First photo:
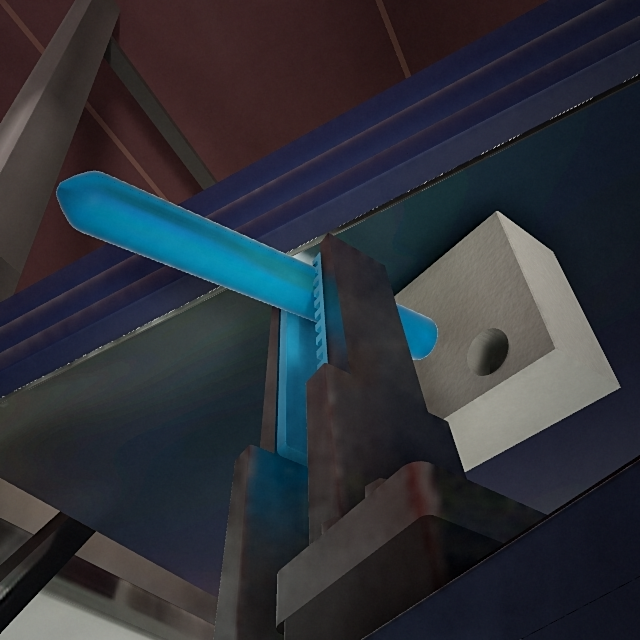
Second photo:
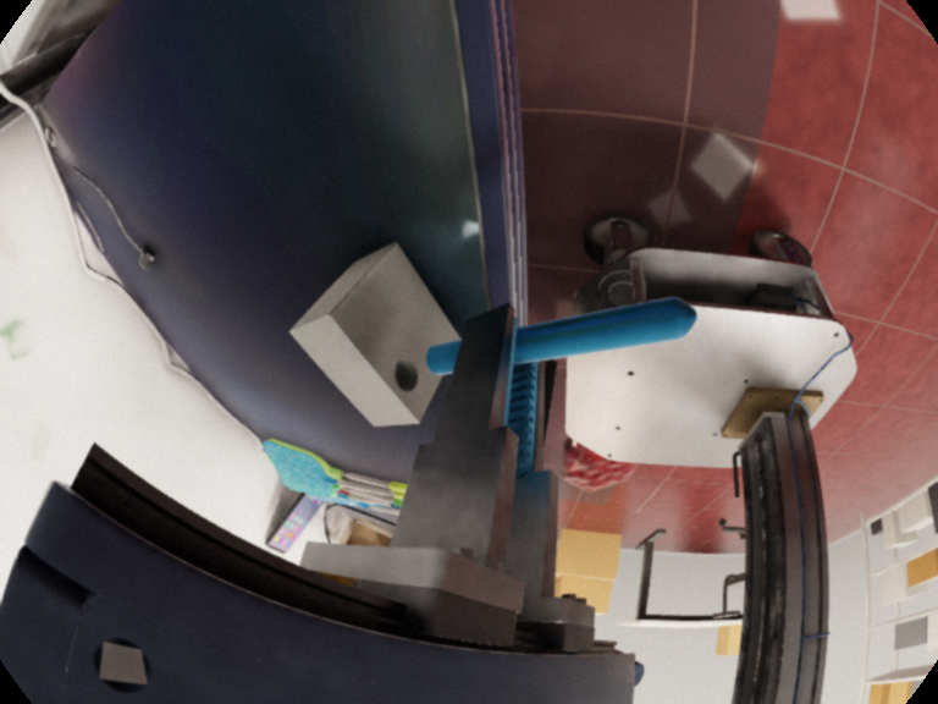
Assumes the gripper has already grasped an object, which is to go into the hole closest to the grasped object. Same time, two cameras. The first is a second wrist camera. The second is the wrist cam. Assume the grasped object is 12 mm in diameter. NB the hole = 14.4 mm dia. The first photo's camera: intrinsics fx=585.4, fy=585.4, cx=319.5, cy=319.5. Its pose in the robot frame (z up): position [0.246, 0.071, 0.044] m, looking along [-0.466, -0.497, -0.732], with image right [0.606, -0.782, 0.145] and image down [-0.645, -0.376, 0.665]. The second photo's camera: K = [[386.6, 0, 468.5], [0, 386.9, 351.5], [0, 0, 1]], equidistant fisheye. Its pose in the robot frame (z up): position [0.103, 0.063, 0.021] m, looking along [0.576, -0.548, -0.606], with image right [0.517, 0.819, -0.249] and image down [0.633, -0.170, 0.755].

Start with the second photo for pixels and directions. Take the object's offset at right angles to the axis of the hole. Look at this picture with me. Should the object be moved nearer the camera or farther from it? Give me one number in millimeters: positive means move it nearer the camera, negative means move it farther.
-4.4 mm
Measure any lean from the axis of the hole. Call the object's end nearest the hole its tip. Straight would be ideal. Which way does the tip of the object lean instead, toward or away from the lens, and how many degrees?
Away from the lens, 4°
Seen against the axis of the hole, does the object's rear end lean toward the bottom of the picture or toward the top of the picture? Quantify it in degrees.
1 degree down
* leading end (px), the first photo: (421, 338)
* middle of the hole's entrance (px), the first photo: (487, 351)
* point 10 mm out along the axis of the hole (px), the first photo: (463, 339)
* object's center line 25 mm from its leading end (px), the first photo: (350, 309)
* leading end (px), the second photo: (436, 360)
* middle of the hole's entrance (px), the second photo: (406, 375)
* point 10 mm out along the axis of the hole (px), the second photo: (423, 371)
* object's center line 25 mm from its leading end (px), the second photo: (488, 350)
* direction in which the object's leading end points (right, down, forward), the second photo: [-0.78, 0.14, 0.61]
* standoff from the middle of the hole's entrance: 21.2 mm
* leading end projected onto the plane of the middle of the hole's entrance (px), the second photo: (397, 367)
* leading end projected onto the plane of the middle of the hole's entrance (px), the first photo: (473, 365)
